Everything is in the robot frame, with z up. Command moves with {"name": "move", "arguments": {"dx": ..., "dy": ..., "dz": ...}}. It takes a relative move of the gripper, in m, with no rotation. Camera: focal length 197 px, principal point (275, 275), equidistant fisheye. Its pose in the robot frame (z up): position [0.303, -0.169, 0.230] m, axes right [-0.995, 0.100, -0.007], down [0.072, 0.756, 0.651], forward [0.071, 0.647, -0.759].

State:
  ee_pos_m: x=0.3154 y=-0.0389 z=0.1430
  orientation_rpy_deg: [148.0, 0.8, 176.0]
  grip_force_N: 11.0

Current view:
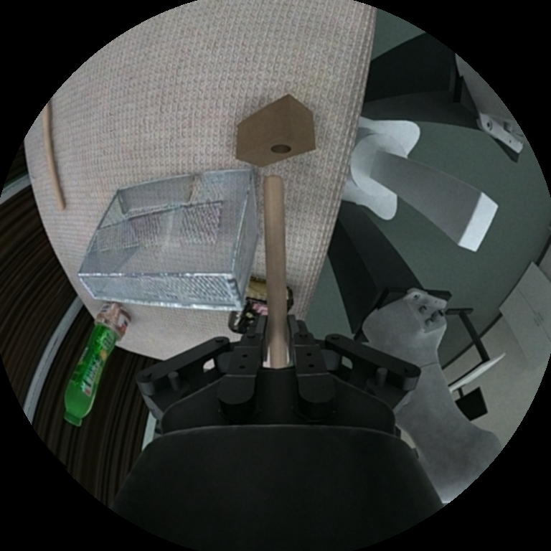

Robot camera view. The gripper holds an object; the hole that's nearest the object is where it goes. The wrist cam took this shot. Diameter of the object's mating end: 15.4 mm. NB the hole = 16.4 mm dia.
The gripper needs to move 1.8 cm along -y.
{"name": "move", "arguments": {"dx": 0.0000, "dy": -0.0180, "dz": 0.0000}}
